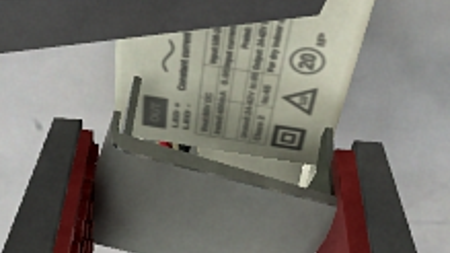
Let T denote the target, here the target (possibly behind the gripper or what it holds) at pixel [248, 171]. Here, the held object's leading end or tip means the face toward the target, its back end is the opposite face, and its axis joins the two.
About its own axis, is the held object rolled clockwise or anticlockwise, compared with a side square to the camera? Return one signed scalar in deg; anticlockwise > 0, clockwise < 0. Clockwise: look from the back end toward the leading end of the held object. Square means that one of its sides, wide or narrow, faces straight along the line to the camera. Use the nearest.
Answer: -16
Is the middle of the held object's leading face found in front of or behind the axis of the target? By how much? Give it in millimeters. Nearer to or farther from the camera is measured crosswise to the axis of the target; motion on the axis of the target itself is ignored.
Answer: 10 mm in front
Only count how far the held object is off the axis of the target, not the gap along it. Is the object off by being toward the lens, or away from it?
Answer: Toward the lens, 10 mm.
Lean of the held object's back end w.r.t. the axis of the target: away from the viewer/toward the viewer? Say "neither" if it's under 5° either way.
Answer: neither
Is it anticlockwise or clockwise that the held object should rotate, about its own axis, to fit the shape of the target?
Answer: anticlockwise
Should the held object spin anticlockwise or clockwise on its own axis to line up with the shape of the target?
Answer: anticlockwise
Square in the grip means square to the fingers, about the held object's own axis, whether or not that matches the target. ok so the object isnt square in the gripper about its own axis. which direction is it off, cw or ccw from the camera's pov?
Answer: cw
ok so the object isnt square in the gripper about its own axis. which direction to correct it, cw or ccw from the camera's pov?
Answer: ccw
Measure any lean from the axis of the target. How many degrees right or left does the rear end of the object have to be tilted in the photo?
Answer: 4° left.
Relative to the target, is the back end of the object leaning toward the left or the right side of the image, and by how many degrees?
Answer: Toward the right side, 4 degrees
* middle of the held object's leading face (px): (215, 143)
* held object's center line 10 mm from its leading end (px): (213, 187)
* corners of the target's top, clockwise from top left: (199, 140), (307, 157), (295, 201), (193, 184)
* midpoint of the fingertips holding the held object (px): (211, 185)
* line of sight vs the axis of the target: 49°
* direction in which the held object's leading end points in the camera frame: [0.08, -0.65, 0.76]
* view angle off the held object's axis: 47°
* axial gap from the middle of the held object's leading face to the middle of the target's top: 4 mm
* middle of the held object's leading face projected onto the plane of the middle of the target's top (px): (217, 129)
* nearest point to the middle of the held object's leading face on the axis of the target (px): (246, 185)
